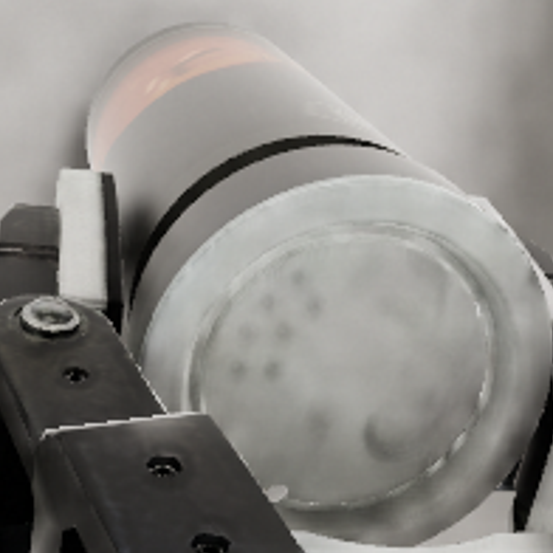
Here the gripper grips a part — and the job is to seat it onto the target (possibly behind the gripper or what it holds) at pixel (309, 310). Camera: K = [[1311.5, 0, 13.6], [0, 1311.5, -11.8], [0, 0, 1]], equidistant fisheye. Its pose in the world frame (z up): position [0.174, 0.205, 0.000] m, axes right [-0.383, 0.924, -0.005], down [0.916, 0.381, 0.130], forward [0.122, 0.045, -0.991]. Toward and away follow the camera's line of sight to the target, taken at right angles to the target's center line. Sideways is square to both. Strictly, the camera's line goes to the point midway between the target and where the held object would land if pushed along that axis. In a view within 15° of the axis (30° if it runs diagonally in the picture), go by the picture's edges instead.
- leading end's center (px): (324, 336)
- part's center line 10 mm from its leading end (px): (346, 375)
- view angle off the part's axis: 26°
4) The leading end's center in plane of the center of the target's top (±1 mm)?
no
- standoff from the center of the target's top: 0.0118 m
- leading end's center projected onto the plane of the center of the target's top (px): (301, 295)
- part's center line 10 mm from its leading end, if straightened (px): (347, 375)
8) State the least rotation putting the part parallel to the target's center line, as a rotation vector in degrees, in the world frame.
[-1, 0, 0]
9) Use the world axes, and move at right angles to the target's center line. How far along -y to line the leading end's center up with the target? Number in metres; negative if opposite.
-0.0016
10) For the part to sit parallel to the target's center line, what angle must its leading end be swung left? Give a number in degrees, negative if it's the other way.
0
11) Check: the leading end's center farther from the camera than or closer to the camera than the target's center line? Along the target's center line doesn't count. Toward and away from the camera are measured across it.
closer
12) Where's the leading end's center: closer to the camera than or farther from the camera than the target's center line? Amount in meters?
0.0021 m closer
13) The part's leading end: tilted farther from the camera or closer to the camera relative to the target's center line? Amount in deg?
1° farther
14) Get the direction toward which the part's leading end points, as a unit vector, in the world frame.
[0.00, 0.01, -1.00]
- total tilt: 1°
